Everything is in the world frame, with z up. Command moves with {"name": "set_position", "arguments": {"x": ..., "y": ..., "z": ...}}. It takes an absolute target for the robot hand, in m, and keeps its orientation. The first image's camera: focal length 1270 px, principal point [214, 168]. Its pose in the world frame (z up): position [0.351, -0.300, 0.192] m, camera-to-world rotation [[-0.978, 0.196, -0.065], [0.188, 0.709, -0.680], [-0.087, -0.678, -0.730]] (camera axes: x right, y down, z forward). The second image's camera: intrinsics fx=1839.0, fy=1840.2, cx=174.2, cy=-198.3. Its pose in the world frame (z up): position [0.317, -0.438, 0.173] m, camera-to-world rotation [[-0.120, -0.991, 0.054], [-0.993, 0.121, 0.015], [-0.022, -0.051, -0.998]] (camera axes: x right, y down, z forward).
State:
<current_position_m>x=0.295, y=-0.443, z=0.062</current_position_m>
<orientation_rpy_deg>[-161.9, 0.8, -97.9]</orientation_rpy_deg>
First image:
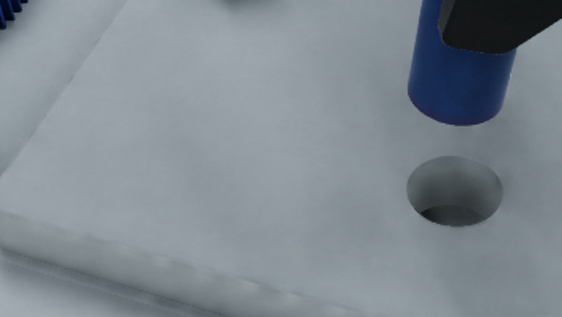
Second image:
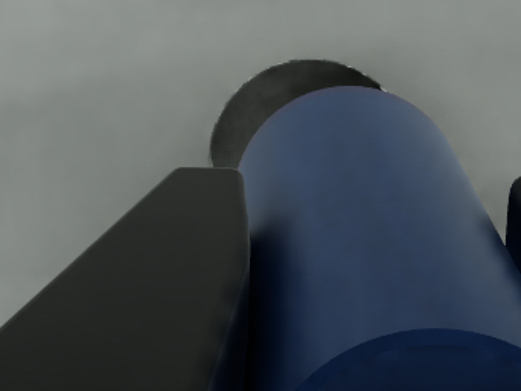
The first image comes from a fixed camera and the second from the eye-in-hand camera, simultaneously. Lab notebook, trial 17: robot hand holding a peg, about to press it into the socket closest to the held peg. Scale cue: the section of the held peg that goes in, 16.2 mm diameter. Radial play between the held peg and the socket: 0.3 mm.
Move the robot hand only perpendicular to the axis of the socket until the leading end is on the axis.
{"name": "set_position", "arguments": {"x": 0.294, "y": -0.442, "z": 0.062}}
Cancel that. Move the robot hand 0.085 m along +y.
{"name": "set_position", "arguments": {"x": 0.295, "y": -0.358, "z": 0.062}}
